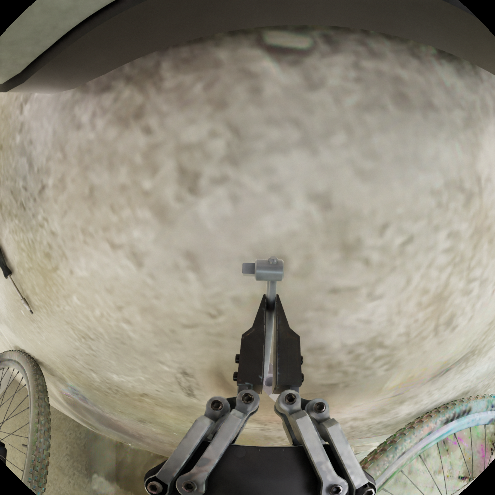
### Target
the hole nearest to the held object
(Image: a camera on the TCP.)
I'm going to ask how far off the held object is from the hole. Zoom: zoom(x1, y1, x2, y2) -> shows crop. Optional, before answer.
zoom(230, 320, 330, 420)
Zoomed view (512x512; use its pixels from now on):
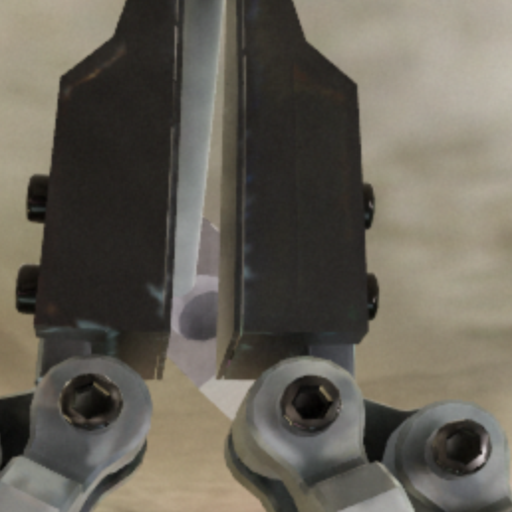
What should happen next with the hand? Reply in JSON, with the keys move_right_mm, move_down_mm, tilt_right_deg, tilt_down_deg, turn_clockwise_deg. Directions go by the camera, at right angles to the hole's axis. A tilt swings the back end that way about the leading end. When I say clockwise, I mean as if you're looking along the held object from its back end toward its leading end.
{"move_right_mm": 3.7, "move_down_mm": 3.7, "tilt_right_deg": -14, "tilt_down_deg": 17, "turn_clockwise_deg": 0}
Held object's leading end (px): (175, 286)
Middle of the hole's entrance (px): (201, 307)
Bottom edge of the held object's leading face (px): (176, 300)
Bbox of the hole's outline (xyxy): [166, 275, 237, 340]
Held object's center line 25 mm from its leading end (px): (184, 197)
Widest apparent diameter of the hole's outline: 72 px
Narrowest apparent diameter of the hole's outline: 65 px
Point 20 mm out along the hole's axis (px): (177, 275)
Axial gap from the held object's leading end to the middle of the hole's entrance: 2.3 mm
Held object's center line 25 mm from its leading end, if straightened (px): (142, 242)
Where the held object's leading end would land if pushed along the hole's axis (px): (178, 289)
